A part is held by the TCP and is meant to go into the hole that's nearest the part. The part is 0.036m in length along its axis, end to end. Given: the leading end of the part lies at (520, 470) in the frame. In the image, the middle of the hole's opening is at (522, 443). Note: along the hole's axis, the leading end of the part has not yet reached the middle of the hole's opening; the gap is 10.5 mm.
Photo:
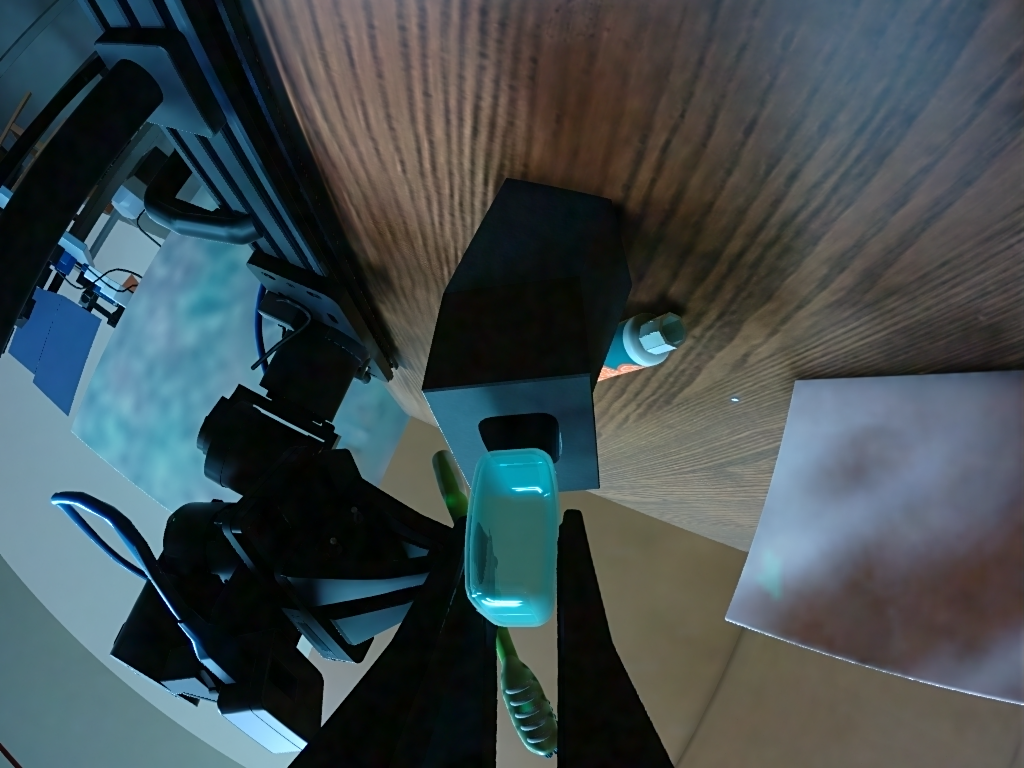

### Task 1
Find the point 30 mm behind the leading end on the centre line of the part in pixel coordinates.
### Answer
(514, 590)
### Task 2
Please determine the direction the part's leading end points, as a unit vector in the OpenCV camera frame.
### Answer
[0.05, -0.72, 0.69]
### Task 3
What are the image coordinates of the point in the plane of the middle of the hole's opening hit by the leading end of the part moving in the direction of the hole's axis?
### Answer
(521, 434)
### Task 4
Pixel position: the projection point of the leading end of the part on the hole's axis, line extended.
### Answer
(521, 478)
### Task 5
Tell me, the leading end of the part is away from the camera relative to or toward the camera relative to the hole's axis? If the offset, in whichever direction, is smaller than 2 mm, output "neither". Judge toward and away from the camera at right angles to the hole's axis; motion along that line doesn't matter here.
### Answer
toward
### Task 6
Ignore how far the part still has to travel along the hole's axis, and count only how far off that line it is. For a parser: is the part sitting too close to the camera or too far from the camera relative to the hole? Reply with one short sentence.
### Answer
It is too close to the camera.
